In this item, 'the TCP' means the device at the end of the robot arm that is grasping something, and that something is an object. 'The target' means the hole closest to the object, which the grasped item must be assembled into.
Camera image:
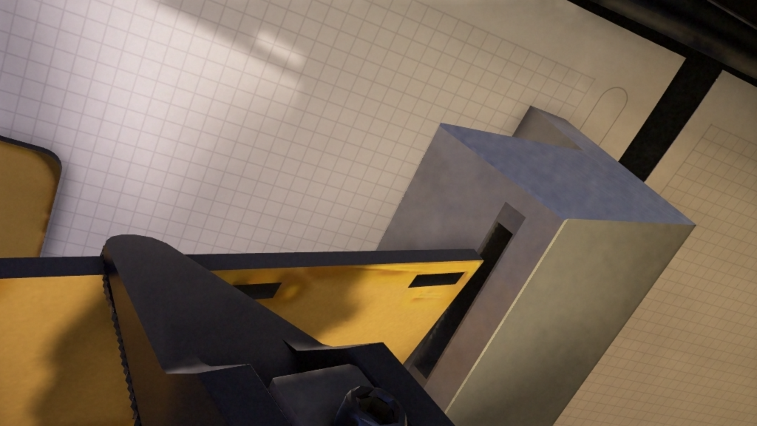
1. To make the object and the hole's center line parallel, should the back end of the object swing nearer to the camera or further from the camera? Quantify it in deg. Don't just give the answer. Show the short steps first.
Leading end at x=432, y=316
50 mm back along its center line: x=208, y=344
If it were straight, that would be at x=213, y=343
The difference has a component of 4.8 px further from the camera
At about 3.59 px/mm, that's 4.8 / 3.59 = 1.3 mm
Its back end leans asin(1.3 / 50) = 1° that way, so its leading end points nearer to the camera
=> 1 degree nearer
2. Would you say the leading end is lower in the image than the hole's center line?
yes
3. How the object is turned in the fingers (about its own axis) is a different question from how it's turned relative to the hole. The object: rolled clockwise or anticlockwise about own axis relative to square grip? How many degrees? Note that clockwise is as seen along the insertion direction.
9 degrees clockwise
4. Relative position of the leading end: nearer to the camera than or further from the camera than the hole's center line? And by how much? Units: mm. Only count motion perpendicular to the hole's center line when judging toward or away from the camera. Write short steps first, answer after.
Leading end at x=432, y=316, hole at x=460, y=303
Gap along the axis ≈ 3.1 mm
Pushed straight in, it lands at x=442, y=315
Its miss has a component of 19.4 px further from the camera
Scale that way ≈ 3.88 px/mm
Offset = 19.4 / 3.88 = 5.0 mm
=> 5.0 mm further
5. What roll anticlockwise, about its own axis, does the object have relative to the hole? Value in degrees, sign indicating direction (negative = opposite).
-9
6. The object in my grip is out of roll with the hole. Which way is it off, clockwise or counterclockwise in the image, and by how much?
Clockwise, by 9°.
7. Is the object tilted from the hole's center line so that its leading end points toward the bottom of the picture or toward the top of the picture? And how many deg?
0 degrees
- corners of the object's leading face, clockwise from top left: x=476, y=248, x=485, y=260, x=392, y=376, x=385, y=365
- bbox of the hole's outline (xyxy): [413, 220, 513, 379]
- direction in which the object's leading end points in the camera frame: [0.72, 0.02, 0.69]
